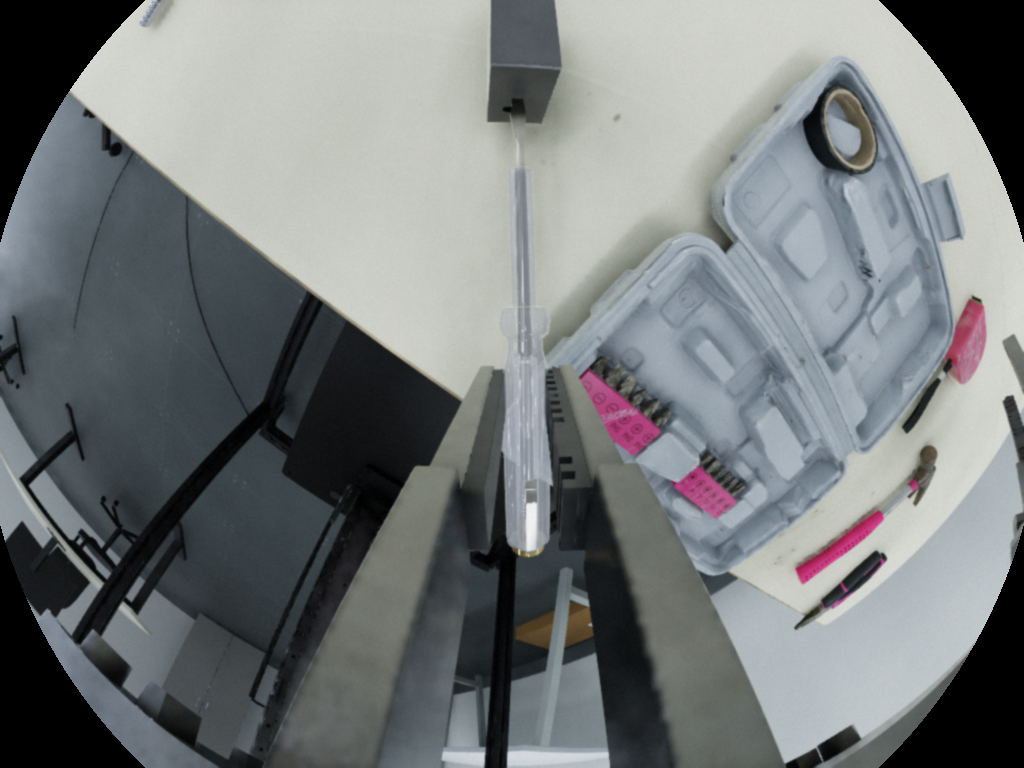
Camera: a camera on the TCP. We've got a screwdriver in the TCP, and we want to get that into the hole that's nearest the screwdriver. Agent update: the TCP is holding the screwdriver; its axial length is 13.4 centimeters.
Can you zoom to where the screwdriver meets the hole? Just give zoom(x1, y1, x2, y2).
zoom(440, 60, 570, 190)
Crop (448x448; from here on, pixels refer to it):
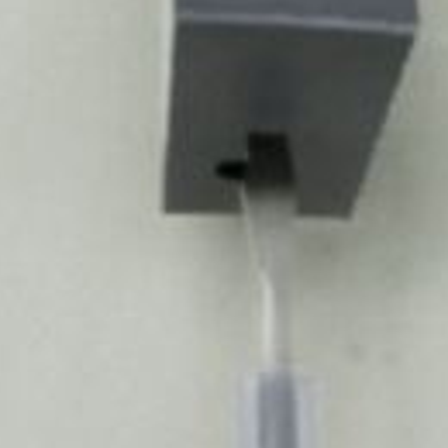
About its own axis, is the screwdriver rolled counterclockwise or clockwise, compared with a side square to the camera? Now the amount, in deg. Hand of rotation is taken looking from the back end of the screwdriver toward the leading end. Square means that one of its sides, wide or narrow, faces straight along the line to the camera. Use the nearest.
Can't tell exactly from this view: somewhere between 29° clockwise and 2° counterclockwise. I'd look again from closer, or from another side.
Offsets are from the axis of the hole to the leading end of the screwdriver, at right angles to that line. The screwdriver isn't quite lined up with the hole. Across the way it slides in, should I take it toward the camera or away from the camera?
away
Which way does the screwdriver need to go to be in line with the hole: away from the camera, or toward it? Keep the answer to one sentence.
It needs to go away from the camera.
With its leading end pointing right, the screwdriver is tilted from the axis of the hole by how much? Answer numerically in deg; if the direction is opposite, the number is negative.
0
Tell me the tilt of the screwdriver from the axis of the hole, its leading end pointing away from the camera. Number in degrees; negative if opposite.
-2
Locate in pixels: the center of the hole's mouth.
[246, 170]
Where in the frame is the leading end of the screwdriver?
[267, 134]
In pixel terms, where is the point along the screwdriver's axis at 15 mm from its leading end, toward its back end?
[272, 289]
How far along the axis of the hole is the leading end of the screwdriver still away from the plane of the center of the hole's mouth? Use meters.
0.0007 m
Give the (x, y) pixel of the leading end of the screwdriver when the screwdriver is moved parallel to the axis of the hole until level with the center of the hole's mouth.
[266, 128]
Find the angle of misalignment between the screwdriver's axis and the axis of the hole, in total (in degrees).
2
